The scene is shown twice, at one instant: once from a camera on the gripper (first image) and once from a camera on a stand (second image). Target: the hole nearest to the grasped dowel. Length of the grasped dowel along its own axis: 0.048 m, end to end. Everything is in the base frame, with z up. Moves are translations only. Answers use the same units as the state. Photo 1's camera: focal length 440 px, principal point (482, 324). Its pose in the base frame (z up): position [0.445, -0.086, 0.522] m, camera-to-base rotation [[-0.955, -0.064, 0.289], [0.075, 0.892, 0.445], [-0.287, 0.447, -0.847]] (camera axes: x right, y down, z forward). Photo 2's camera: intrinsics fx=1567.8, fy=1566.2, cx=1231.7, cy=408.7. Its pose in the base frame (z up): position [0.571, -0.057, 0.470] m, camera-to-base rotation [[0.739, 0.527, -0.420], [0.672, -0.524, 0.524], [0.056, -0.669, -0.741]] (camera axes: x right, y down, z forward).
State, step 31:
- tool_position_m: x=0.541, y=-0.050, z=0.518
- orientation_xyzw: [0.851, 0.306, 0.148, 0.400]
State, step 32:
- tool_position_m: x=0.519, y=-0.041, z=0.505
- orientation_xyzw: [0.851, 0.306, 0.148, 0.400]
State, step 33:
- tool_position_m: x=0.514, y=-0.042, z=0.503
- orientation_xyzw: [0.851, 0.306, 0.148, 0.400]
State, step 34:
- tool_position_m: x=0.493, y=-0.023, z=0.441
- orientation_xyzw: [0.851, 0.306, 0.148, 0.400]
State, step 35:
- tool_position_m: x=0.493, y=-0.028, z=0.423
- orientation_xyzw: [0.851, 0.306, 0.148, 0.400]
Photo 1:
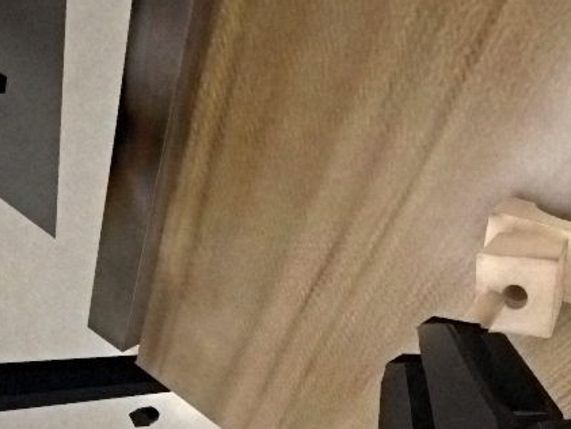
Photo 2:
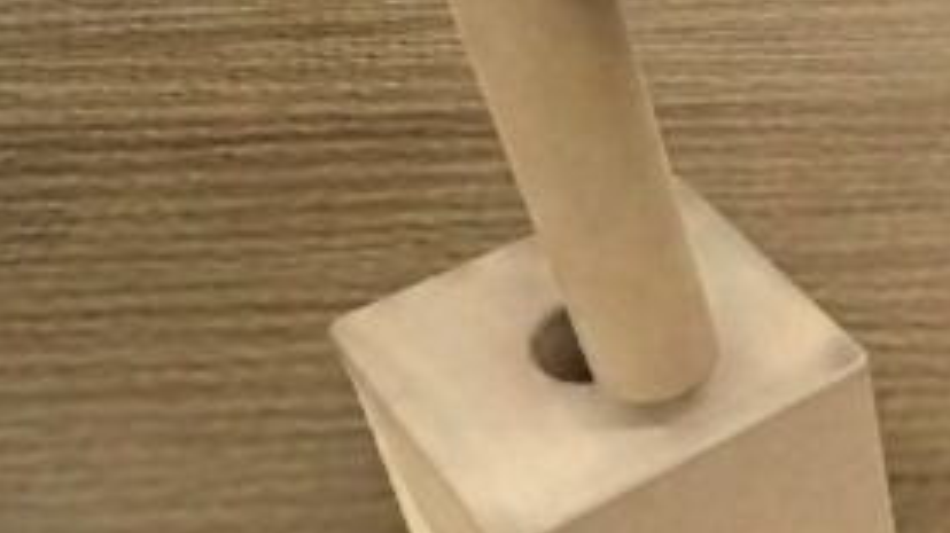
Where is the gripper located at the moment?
x=0.493, y=-0.028, z=0.423
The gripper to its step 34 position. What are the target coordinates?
x=0.493, y=-0.023, z=0.441
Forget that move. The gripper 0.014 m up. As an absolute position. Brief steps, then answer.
Now at x=0.493, y=-0.028, z=0.423
Move by x=0.000, y=0.000, z=0.014
x: 0.493 + 0.000 = 0.493
y: -0.028 + 0.000 = -0.028
z: 0.423 + 0.014 = 0.437
Answer: x=0.493, y=-0.028, z=0.437
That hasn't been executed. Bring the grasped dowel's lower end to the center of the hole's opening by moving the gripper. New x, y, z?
x=0.485, y=-0.029, z=0.421
